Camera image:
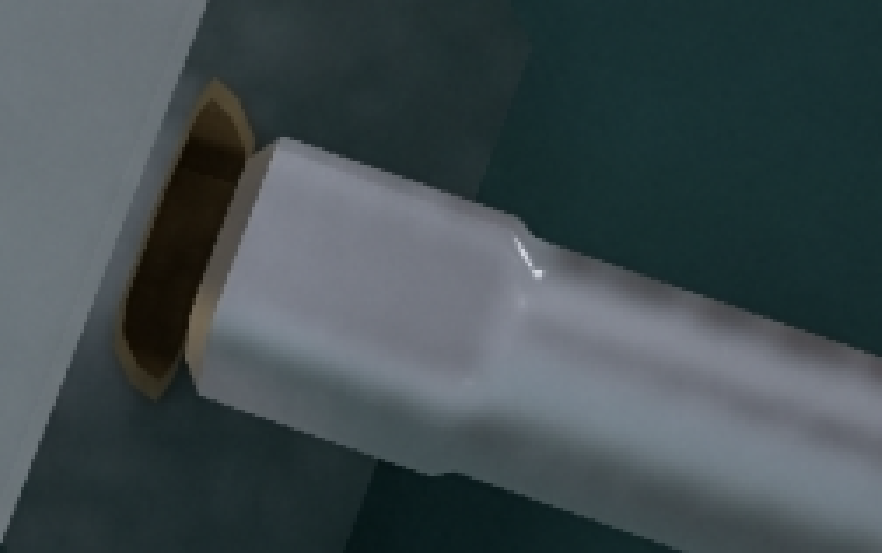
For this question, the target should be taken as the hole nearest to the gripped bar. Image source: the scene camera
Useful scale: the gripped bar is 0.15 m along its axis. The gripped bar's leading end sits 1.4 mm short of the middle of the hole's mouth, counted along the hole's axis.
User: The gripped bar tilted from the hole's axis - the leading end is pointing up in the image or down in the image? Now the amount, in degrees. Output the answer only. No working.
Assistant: Up, 1°
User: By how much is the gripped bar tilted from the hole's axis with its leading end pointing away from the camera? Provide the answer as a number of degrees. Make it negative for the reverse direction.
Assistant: -11
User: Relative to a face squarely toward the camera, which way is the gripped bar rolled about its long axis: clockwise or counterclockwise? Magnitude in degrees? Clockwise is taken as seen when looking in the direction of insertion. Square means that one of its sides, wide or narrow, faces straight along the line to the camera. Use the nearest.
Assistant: Clockwise, 17°
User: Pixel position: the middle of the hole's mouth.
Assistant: (185, 240)
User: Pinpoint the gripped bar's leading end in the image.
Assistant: (217, 258)
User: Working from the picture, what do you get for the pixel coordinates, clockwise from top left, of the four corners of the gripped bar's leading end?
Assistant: (260, 118), (250, 190), (175, 395), (182, 328)
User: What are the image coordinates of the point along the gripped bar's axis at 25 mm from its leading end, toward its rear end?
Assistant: (804, 461)
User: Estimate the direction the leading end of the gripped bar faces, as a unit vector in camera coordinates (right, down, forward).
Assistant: [-0.94, -0.33, 0.13]
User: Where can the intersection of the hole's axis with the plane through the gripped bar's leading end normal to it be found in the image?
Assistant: (217, 251)
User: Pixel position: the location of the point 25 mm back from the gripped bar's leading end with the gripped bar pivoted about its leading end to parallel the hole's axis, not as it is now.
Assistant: (799, 444)
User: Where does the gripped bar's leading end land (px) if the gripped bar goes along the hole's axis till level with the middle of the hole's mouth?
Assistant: (185, 248)
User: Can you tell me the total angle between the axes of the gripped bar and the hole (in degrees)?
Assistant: 11°
